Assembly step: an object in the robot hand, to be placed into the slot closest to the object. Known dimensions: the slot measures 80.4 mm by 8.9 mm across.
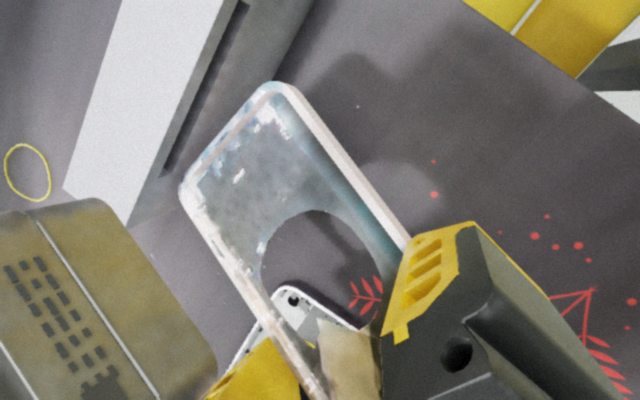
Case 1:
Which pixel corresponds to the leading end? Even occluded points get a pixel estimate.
(223, 135)

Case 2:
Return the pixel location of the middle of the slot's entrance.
(200, 98)

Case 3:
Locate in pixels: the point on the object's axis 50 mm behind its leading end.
(286, 225)

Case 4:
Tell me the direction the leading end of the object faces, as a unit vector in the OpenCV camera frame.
[-0.58, -0.80, 0.14]

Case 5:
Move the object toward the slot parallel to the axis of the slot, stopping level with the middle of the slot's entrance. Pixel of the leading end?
(205, 122)

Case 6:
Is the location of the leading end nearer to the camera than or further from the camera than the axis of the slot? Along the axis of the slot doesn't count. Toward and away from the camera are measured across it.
Further

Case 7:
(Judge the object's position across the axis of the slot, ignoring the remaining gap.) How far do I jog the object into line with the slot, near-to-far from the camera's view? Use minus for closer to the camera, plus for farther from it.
-16.1 mm

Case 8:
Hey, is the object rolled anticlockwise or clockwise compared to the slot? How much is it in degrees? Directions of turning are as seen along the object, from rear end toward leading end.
Anticlockwise, 1°

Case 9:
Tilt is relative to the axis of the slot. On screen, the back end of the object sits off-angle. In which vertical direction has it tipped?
Down

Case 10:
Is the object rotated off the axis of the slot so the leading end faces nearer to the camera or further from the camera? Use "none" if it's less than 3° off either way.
Further
